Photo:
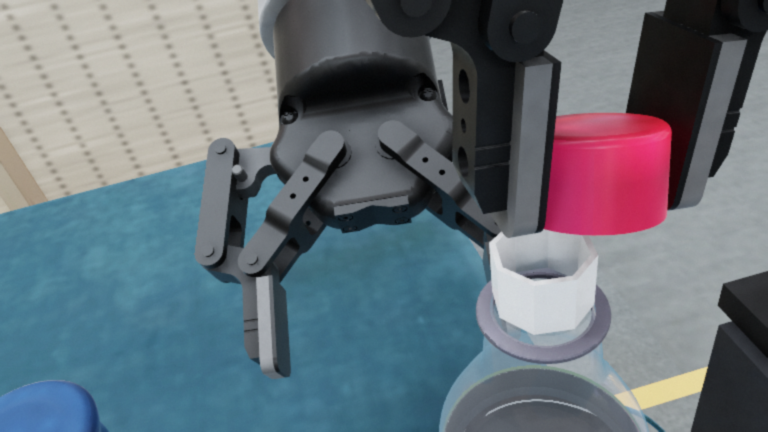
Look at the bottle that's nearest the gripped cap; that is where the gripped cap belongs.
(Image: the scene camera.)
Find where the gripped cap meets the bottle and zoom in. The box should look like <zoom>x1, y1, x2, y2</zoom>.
<zoom>358, 0, 768, 410</zoom>
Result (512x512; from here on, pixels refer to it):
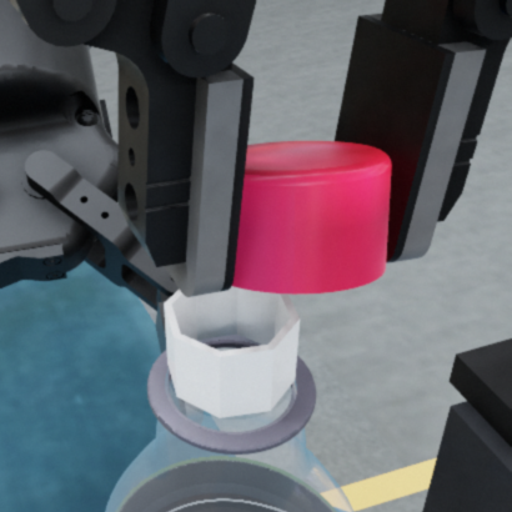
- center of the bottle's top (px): [230, 310]
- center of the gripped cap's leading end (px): [290, 264]
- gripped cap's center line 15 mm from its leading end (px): [292, 178]
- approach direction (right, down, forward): [0.15, 0.78, 0.60]
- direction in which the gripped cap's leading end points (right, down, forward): [0.09, 0.95, 0.31]
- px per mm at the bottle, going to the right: 5.6
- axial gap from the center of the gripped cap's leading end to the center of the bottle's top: 11.2 mm
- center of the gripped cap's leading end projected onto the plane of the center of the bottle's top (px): [287, 312]

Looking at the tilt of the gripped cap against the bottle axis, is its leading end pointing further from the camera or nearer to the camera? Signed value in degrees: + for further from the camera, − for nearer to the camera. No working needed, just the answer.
-20

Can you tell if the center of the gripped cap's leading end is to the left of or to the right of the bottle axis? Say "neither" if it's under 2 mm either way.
right
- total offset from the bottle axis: 10.1 mm
